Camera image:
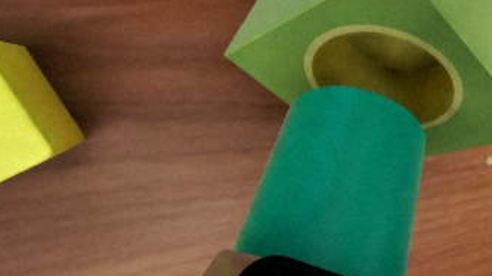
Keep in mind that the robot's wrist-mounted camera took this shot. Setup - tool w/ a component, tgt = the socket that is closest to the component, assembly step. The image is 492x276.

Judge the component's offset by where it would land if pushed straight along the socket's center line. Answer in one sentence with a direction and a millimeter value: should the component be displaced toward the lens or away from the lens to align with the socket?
It should be displaced 7.1 mm toward the lens.

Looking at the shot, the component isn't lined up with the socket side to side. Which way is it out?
Left

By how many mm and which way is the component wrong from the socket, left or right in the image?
2.1 mm left

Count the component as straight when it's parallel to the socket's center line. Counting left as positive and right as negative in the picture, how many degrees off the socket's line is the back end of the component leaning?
-2°

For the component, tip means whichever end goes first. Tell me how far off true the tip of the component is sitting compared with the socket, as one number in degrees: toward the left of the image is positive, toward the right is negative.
2°
